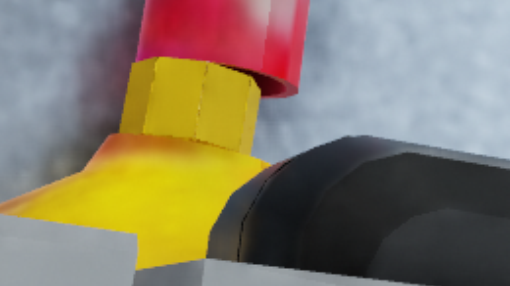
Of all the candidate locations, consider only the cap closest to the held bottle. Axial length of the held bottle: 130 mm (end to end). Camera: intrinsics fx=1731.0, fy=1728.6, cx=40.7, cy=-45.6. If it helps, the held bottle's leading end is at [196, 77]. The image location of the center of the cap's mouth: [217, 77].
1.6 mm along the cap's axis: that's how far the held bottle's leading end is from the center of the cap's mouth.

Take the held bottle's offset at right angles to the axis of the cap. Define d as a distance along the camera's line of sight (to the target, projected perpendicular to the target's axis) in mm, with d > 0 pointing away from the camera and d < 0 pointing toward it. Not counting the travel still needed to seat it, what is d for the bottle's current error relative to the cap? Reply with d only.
-6

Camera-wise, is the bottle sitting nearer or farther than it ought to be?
nearer

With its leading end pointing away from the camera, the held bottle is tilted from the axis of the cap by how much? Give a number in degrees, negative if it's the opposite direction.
4

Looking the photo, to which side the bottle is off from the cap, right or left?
Left

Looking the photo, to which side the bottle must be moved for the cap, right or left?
Right

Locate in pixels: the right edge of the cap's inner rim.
[287, 90]

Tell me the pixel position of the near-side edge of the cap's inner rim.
[219, 63]

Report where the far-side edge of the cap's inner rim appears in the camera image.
[214, 90]

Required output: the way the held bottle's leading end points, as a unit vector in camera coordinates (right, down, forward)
[0.19, -0.93, 0.31]

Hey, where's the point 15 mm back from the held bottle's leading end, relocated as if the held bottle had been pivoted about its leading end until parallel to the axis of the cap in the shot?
[174, 204]

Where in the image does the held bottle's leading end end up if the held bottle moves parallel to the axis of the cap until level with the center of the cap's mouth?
[198, 64]

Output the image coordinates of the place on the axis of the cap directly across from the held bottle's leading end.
[214, 90]

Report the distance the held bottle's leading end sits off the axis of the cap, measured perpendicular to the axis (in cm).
0.6

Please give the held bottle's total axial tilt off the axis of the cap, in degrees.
4
